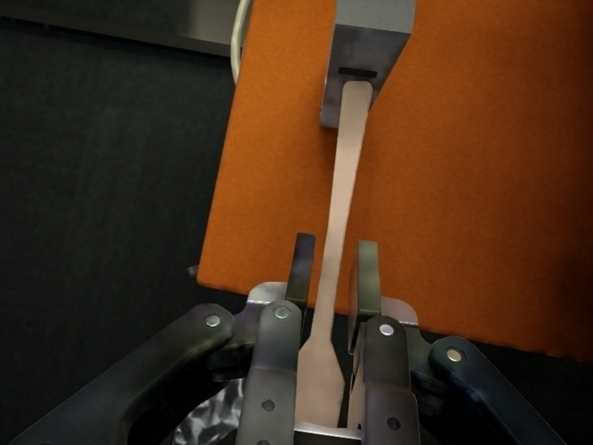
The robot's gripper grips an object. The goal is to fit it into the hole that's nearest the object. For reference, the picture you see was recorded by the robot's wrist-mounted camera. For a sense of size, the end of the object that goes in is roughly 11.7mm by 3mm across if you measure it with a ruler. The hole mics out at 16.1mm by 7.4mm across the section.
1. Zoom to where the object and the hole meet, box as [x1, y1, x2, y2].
[260, 20, 440, 200]
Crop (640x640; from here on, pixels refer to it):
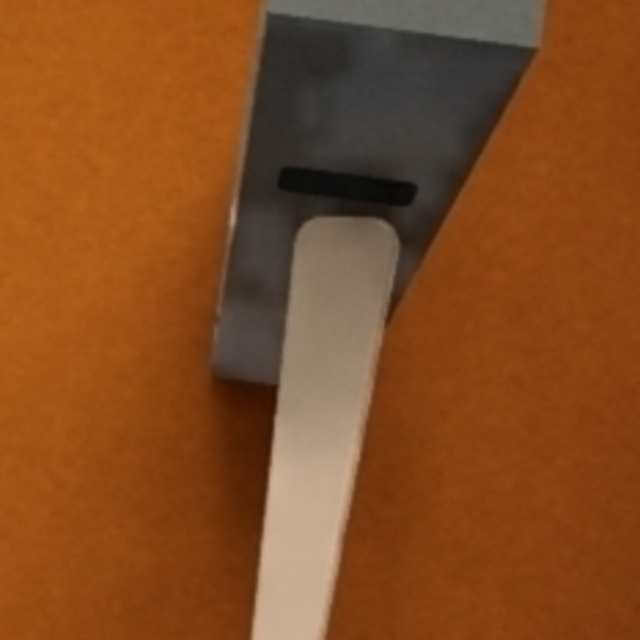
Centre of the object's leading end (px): (350, 220)
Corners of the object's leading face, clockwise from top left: (301, 213), (395, 216), (399, 227), (306, 224)
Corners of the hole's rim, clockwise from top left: (281, 164), (421, 183), (410, 207), (275, 189)
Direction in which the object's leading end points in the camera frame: [0.15, -0.99, 0.05]
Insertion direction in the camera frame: [0.14, -0.99, 0.03]
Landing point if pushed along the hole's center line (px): (357, 172)
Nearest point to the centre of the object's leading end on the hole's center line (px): (340, 233)
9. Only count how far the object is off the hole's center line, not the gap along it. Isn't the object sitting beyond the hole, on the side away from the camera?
No
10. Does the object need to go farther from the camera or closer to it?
Farther from the camera, by 4.4 mm.
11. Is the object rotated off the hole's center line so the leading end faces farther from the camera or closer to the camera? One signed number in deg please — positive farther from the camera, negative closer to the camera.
1
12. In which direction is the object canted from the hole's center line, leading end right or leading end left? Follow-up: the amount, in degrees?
Right, 1°
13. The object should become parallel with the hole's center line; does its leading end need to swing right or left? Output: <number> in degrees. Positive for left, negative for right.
1
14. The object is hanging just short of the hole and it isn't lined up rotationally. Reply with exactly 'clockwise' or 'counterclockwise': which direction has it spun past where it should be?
counterclockwise
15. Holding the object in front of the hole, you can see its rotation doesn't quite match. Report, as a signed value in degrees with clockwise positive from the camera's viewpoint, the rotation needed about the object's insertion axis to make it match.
+17 degrees
